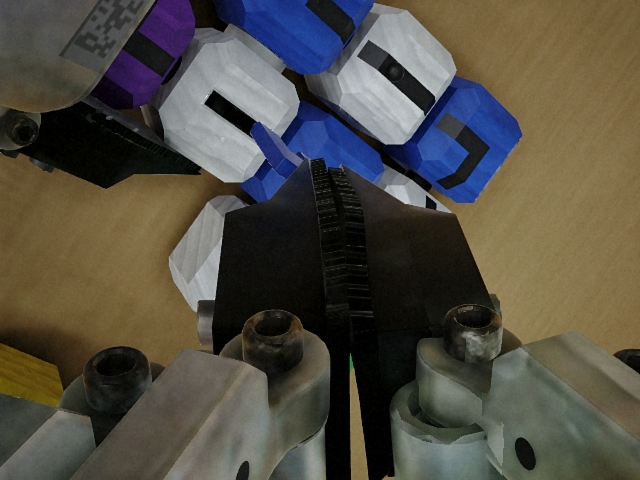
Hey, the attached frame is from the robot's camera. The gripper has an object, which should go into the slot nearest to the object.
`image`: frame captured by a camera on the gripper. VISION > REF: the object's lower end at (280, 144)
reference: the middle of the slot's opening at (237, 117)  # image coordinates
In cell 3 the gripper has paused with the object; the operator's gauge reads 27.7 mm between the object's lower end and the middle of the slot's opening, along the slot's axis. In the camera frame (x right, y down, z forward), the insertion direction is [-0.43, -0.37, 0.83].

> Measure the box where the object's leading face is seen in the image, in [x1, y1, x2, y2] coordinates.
[248, 118, 311, 168]
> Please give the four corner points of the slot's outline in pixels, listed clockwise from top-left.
(214, 90), (269, 130), (259, 144), (204, 104)
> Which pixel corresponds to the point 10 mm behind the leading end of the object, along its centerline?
(294, 162)
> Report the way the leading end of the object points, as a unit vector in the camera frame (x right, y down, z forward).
[-0.29, -0.45, 0.84]
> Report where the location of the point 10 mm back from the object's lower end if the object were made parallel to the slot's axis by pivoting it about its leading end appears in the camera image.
(301, 158)
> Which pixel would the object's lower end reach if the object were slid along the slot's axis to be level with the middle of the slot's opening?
(234, 112)
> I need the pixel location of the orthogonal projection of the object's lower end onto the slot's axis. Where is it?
(284, 150)
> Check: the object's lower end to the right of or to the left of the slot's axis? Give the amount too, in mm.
0.7 mm left
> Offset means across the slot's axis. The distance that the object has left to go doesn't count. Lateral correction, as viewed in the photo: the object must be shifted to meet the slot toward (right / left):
Right
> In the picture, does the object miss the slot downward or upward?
It misses upward in the picture.
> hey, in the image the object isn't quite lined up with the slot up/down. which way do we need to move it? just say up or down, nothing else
down
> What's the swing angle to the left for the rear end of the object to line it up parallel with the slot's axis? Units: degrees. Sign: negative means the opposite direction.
-8.0
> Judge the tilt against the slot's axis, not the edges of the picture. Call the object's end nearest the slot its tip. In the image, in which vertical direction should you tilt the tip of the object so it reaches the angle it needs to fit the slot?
Down
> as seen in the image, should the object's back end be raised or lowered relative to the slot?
it should be raised.
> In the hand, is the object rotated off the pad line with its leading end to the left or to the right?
Left
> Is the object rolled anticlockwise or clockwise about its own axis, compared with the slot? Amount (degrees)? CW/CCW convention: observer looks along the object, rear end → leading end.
0.0°
